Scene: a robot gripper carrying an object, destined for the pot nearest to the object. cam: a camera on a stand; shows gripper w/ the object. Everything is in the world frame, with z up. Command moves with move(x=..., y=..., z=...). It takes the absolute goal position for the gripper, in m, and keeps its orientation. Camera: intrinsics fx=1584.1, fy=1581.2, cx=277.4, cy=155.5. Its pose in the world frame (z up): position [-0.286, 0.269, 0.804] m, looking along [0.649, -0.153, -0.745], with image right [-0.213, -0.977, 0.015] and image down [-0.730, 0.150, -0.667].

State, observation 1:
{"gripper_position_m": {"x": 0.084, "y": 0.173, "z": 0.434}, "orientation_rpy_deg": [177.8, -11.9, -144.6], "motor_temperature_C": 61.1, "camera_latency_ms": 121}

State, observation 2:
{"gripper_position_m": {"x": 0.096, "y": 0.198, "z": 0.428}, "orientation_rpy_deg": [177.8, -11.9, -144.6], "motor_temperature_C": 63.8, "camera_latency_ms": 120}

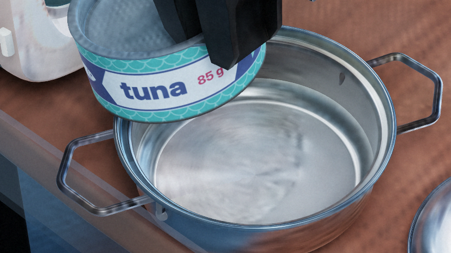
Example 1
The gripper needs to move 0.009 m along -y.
move(x=0.096, y=0.189, z=0.428)
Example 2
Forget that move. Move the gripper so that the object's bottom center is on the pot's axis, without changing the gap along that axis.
move(x=0.071, y=0.175, z=0.428)
